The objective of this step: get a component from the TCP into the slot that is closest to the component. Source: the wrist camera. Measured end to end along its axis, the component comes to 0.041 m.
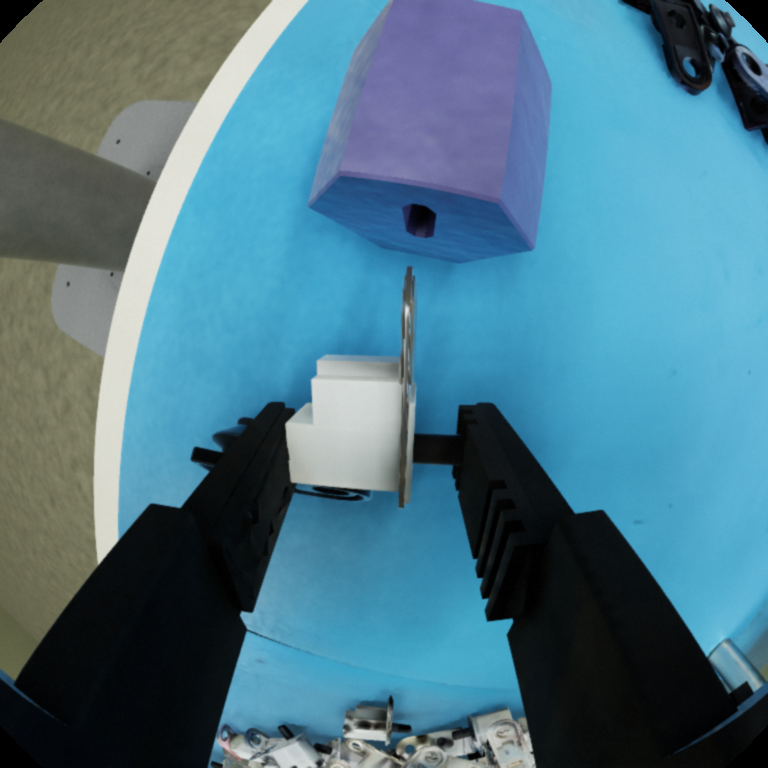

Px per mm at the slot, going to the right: 5.9
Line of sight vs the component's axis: 85°
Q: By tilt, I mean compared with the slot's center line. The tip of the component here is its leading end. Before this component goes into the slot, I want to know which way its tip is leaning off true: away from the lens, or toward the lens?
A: Toward the lens
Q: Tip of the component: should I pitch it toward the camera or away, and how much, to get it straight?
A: Away, 4°
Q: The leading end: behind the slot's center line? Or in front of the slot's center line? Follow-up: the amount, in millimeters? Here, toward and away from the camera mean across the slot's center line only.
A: 0 mm
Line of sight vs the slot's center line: 74°
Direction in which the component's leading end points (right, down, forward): [0.01, -0.97, -0.24]
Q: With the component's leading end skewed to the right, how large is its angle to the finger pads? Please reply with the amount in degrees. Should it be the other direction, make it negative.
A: 1
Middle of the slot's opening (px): [419, 223]
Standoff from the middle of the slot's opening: 8 mm
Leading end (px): [410, 266]
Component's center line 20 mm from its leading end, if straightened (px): [386, 381]
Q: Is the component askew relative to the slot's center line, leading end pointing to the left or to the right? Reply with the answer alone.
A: Left
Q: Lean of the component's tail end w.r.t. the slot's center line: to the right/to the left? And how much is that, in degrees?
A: 11° right
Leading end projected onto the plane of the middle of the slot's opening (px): [419, 223]
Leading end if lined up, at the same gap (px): [410, 266]
